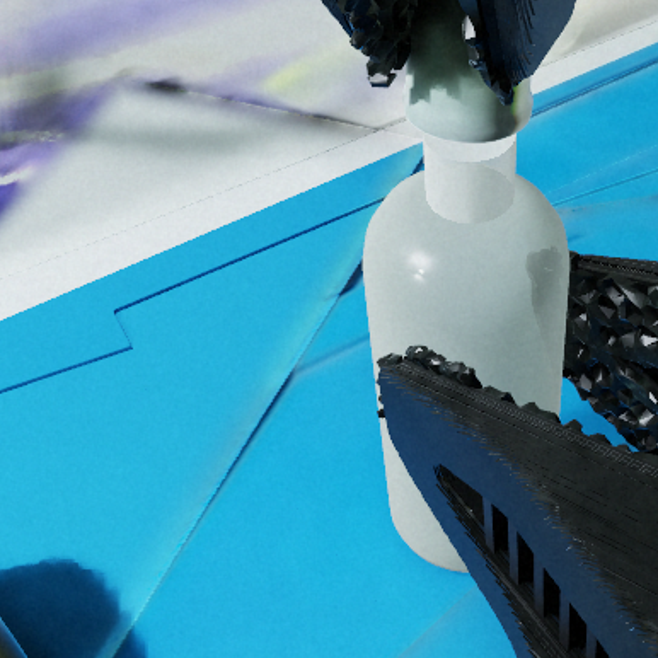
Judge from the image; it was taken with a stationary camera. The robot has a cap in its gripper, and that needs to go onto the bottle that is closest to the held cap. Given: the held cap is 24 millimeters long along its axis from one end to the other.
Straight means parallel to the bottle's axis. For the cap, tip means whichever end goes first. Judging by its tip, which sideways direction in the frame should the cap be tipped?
Right

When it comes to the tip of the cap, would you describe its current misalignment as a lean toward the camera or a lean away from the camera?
Toward
